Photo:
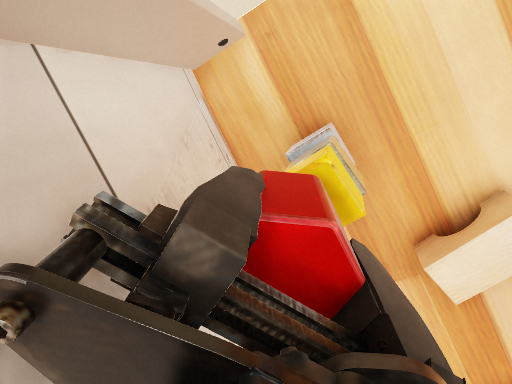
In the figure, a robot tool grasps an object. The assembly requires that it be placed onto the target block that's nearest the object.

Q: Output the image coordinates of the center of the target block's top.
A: (314, 204)
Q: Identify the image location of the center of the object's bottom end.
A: (284, 218)
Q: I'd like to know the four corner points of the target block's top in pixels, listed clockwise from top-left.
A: (264, 193), (327, 154), (367, 215), (302, 249)
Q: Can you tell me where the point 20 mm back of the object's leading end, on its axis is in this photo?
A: (285, 243)
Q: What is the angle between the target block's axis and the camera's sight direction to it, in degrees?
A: 19
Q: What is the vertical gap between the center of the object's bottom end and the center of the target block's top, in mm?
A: 8.5
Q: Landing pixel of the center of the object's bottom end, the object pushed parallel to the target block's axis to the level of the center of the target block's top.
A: (287, 211)
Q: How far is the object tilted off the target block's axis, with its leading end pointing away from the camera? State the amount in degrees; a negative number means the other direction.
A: 0
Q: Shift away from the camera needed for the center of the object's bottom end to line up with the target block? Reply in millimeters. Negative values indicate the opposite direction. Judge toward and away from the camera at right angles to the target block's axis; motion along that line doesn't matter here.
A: -6.7
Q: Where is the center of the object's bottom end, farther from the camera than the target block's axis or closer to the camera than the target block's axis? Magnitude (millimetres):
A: 6.7 mm farther
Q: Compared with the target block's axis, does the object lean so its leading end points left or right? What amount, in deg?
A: 11° left
